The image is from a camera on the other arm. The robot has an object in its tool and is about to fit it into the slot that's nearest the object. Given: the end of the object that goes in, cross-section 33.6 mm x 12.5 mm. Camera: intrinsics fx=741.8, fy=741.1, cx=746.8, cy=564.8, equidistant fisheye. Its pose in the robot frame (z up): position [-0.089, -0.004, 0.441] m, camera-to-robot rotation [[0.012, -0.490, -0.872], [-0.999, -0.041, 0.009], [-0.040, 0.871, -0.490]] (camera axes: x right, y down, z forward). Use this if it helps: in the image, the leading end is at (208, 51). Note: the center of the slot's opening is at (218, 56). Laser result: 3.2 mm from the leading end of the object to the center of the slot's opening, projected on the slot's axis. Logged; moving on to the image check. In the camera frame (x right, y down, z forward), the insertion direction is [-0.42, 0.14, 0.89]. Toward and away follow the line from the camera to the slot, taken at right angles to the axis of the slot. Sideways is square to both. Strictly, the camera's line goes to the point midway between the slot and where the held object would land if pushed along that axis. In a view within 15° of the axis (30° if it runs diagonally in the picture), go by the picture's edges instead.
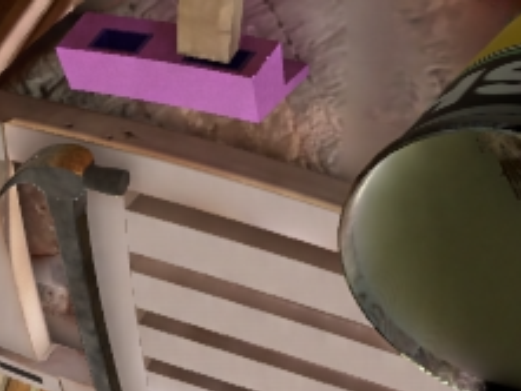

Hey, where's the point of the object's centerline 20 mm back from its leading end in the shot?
(208, 28)

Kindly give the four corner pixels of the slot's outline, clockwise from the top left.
(200, 43), (250, 52), (237, 69), (187, 60)

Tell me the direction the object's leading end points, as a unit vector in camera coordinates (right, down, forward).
[-0.58, 0.08, 0.81]

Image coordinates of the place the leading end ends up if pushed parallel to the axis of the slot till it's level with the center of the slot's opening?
(208, 55)

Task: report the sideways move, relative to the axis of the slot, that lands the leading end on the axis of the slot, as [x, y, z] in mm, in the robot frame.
[-2.7, -5.9, -0.9]

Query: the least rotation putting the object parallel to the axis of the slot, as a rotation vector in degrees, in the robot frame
[-3, 2, 10]

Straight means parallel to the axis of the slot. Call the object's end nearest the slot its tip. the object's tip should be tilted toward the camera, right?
yes

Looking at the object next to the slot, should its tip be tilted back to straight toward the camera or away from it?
Its tip should be tilted back toward the camera.

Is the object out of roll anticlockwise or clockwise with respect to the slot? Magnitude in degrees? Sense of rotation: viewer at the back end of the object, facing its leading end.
6 degrees anticlockwise

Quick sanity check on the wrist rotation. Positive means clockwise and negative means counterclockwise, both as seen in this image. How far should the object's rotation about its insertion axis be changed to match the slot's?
6°

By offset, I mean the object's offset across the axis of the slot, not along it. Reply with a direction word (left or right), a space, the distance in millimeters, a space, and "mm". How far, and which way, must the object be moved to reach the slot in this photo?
right 5.6 mm

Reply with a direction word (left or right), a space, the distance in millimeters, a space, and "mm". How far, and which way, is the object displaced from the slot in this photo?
left 5.6 mm

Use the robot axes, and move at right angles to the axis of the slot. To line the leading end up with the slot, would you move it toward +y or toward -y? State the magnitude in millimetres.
5.9 mm -y

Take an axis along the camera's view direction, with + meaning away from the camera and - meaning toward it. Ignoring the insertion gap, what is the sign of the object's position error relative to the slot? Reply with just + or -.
+

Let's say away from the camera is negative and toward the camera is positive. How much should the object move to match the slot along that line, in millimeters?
+3.5 mm

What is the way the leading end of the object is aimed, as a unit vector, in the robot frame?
[-0.75, 0.58, -0.30]

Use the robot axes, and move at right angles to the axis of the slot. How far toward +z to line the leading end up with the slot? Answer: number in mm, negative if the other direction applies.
-0.9

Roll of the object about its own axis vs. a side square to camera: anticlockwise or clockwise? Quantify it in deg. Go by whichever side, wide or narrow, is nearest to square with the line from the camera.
26 degrees clockwise
